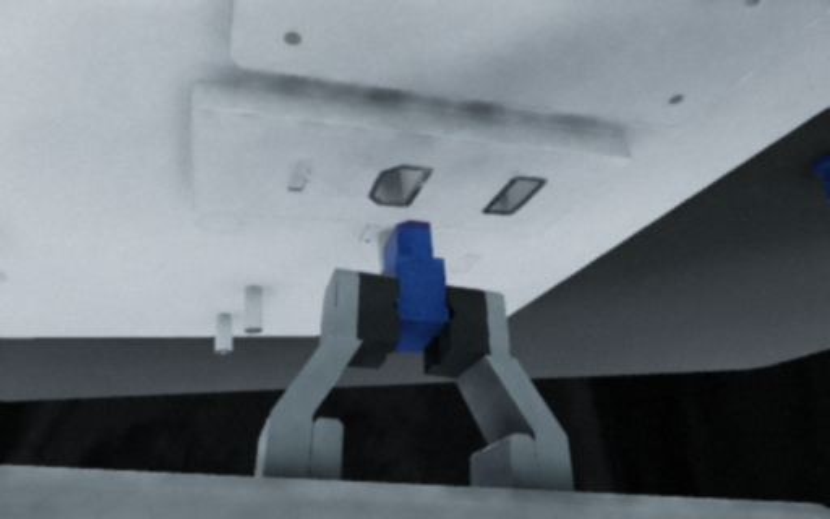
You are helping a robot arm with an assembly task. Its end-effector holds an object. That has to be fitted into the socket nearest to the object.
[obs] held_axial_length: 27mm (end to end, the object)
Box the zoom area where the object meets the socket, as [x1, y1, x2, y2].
[250, 70, 570, 390]
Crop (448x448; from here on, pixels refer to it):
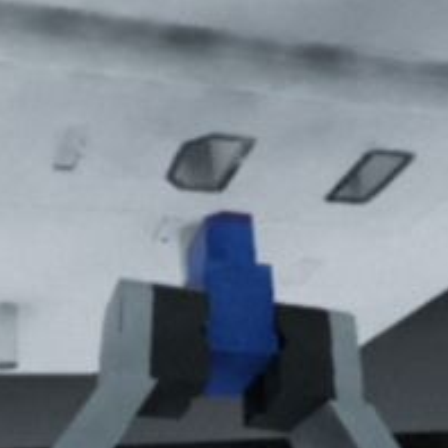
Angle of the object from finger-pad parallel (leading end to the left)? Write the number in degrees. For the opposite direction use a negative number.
5
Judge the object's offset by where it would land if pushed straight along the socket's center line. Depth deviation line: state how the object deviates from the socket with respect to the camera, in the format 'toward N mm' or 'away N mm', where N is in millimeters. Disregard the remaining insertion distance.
toward 7 mm
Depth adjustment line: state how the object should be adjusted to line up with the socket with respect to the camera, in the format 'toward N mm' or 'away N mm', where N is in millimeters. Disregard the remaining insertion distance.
away 7 mm
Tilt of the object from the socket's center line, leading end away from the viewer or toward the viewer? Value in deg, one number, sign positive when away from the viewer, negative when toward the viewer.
6
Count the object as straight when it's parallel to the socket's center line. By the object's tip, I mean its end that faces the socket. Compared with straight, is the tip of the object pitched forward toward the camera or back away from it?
The tip is pitched back away from the camera.
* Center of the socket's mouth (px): (206, 164)
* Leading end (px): (215, 235)
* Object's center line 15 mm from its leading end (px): (222, 309)
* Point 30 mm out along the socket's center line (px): (220, 304)
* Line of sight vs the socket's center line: 61°
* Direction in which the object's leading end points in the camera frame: [-0.08, -0.88, 0.46]
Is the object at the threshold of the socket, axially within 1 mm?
No
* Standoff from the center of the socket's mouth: 19 mm
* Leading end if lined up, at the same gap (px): (215, 251)
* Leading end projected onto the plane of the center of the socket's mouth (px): (206, 145)
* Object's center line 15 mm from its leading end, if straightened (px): (223, 312)
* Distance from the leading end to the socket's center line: 7 mm
